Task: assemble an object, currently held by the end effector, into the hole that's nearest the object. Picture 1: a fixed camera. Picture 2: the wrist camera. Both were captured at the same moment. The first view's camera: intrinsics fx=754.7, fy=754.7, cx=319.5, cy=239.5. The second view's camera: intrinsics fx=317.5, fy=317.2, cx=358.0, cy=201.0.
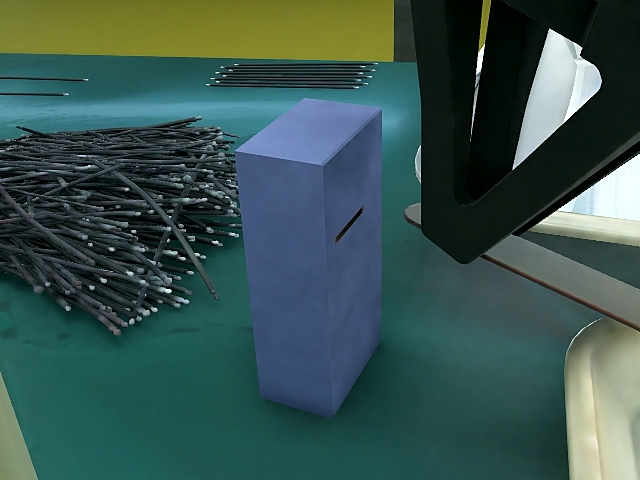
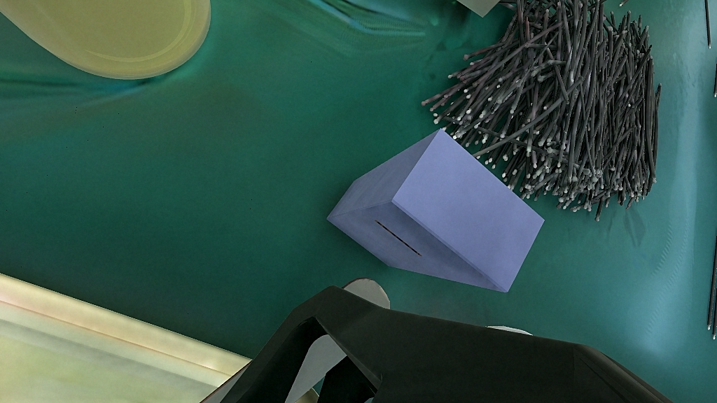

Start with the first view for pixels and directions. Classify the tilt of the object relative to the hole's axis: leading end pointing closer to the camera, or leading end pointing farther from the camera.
Farther
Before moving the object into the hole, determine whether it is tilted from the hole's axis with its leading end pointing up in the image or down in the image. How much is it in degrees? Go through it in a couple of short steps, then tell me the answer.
Leading end at (411, 206)
50 mm back along its center line: (590, 287)
If it were straight, that would be at (612, 242)
The difference has a component of 48.2 px down in the image
At about 4.31 px/mm, that's 48.2 / 4.31 = 11.2 mm
Its back end leans asin(11.2 / 50) = 13° that way, so its leading end points up in the image
Answer: Up, 13 degrees
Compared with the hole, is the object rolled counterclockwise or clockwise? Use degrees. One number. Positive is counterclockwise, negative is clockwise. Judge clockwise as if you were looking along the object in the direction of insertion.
-9
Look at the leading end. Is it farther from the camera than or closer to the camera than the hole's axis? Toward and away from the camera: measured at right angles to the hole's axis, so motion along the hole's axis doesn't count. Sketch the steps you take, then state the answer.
The first view: leading end at (411, 206), hole at (349, 224)
The second view: leading end at (383, 289), hole at (398, 238)
Let g be the gap along the axis, d the offset away from the first view's camera, and s the offset downward in the first view
s ≈ -7.6 mm
In the first view it looks 15.1 mm out along the axis: 0.94 g + 0.35 d + 0.01 s = 15.1
In the second view it looks 4.3 mm across the axis (right is positive): 0.64 d - 0.77 s = 4.3
Solving: g = 17.0 mm, d = -2.4 mm
Answer: Closer
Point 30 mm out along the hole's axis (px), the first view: (456, 244)
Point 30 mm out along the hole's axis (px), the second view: (346, 318)
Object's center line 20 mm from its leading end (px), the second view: (328, 336)
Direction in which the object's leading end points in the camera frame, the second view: [0.78, -0.59, 0.21]
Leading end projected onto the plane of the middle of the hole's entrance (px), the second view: (413, 241)
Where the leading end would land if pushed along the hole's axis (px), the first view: (351, 196)
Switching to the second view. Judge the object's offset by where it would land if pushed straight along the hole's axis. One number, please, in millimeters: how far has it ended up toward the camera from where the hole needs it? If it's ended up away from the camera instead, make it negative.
+6.6 mm
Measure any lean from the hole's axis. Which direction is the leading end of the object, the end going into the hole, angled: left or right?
right
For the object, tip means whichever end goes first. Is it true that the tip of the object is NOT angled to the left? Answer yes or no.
yes
